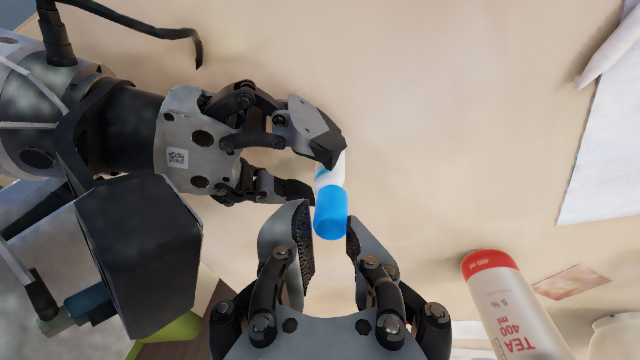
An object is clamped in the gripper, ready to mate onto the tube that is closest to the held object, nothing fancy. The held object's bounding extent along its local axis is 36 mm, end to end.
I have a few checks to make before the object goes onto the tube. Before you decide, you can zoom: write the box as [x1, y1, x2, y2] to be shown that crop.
[300, 150, 400, 250]
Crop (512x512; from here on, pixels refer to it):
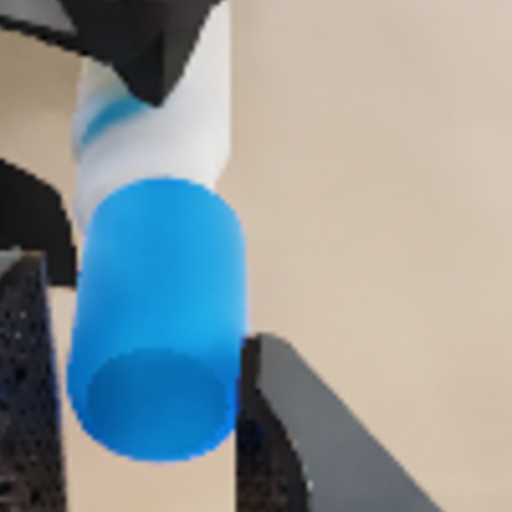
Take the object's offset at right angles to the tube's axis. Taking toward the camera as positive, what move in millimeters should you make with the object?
2.7 mm
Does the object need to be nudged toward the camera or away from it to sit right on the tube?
Toward it
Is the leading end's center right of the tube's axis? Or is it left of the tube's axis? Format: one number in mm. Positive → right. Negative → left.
+3.6
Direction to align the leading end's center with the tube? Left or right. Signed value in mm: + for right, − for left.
-3.6
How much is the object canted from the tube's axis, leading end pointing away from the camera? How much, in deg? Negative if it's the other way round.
+8
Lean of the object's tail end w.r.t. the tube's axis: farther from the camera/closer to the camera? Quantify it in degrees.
8° closer
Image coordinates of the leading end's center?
(164, 244)
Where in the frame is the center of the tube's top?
(142, 217)
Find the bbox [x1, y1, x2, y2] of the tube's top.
[72, 162, 214, 269]
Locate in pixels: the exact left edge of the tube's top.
(71, 212)
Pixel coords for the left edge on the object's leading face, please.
(84, 238)
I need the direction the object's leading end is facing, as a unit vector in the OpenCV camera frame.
[0.07, -0.50, 0.86]
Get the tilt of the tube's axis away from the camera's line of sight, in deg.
41
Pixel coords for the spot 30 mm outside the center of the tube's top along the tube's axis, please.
(130, 364)
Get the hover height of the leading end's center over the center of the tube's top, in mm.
2.8
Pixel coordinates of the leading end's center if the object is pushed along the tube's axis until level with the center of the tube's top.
(165, 232)
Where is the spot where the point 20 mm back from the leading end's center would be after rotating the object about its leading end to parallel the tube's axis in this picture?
(158, 340)
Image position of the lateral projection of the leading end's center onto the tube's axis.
(141, 229)
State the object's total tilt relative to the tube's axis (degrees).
8
